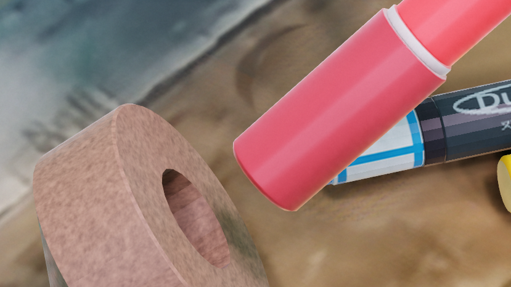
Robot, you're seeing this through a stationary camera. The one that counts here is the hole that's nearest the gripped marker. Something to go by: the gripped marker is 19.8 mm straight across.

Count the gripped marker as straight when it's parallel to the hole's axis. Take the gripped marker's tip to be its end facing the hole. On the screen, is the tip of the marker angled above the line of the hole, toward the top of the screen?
No
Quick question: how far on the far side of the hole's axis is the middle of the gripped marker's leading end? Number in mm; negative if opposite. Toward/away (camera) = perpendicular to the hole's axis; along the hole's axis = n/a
-0.1
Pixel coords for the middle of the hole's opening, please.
(196, 218)
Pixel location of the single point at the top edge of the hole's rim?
(165, 168)
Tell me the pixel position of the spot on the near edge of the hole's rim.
(180, 228)
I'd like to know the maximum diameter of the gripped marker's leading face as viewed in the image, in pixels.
93 px
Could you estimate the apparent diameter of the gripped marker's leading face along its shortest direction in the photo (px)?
24 px
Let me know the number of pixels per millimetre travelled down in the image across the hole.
4.7
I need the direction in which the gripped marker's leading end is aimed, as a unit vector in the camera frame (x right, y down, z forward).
[-0.73, 0.64, 0.26]
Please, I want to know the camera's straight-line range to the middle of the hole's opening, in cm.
42.3 cm
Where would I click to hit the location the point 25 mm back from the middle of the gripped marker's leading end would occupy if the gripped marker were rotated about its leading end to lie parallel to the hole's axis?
(360, 117)
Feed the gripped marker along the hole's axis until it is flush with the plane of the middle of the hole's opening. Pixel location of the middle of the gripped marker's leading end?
(196, 218)
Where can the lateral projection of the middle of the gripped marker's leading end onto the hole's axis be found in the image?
(262, 178)
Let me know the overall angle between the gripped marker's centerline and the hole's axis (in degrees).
9°
